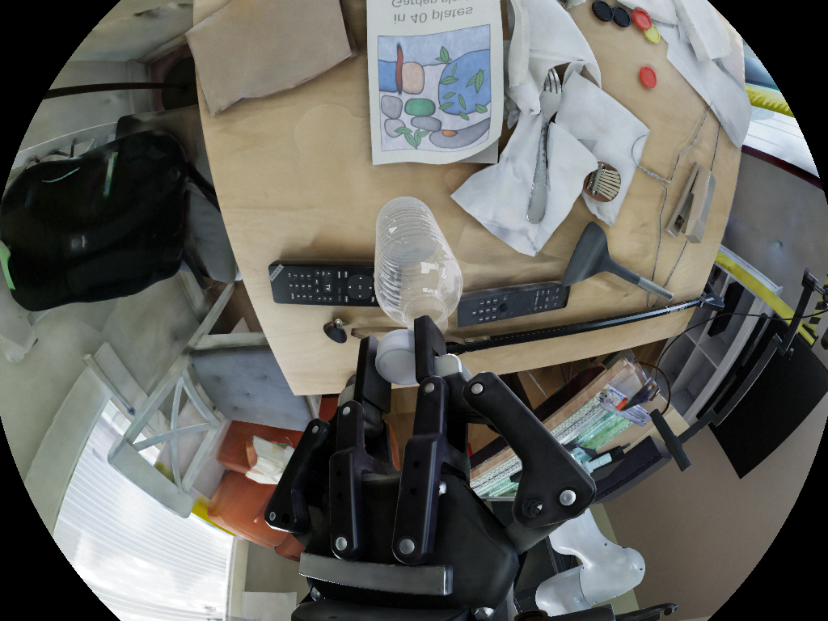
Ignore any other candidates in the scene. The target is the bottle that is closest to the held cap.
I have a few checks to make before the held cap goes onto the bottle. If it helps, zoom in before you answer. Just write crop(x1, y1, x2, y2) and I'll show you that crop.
crop(310, 270, 460, 420)
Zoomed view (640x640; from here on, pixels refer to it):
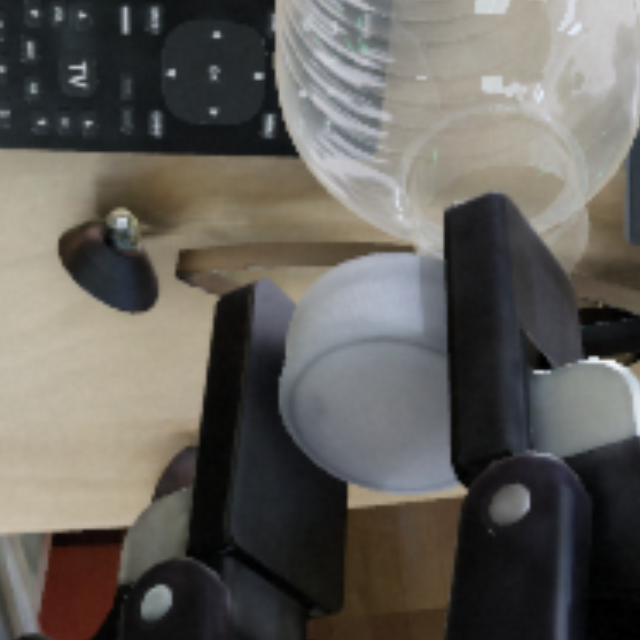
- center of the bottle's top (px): (492, 193)
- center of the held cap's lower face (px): (407, 347)
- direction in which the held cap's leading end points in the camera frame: [0.10, -0.54, 0.84]
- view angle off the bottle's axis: 37.0 deg
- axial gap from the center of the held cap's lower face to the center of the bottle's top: 30.4 mm
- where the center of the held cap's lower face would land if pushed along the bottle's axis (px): (390, 197)
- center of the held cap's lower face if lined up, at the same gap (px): (525, 342)
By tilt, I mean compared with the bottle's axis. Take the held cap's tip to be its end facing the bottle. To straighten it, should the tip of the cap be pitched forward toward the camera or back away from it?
The tip should be pitched forward toward the camera.
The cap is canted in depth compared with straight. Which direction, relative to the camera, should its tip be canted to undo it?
Toward the camera
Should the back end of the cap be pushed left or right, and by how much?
Right, 10.7°
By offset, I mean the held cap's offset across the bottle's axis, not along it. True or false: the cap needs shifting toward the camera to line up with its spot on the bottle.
False
